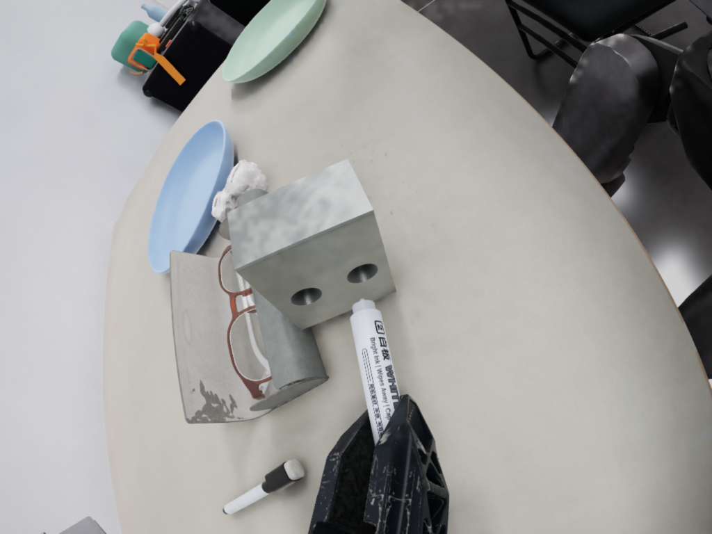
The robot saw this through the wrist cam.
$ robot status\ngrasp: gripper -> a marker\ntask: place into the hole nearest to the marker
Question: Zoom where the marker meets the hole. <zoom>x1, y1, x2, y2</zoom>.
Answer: <zoom>300, 250, 470, 420</zoom>
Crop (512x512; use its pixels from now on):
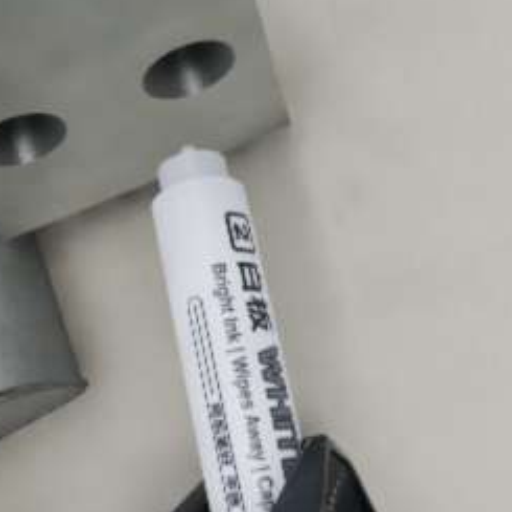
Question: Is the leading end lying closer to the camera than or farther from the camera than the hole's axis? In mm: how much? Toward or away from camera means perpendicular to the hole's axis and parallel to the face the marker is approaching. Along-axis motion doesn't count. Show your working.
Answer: Leading end at [186, 146], hole at [189, 70]
Gap along the axis ≈ 11.5 mm
Pushed straight in, it lands at [162, 82]
Its miss has a component of 0.5 px farther from the camera
Scale that way ≈ 3.28 px/mm
Offset = 0.5 / 3.28 = 0.2 mm
So: Farther, 0.2 mm
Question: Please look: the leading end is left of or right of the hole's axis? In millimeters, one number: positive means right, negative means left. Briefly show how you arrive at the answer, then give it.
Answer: Leading end at [186, 146], hole at [189, 70]
Gap along the axis ≈ 11.5 mm
Pushed straight in, it lands at [162, 82]
Its miss has a component of 29.2 px left
Scale that way ≈ 6.62 px/mm
Offset = 29.2 / 6.62 = 4.4 mm
So: -4.4
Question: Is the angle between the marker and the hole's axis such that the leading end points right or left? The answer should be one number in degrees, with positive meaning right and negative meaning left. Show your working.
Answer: Leading end at [186, 146]
50 mm back along its center line: [258, 487]
If it were straight, that would be at [313, 471]
The difference has a component of 56.2 px left
At about 7.8 px/mm, that's 56.2 / 7.8 = 7.2 mm
Its back end leans asin(7.2 / 50) = 8° that way, so its leading end points right
So: 8
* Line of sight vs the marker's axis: 64 deg
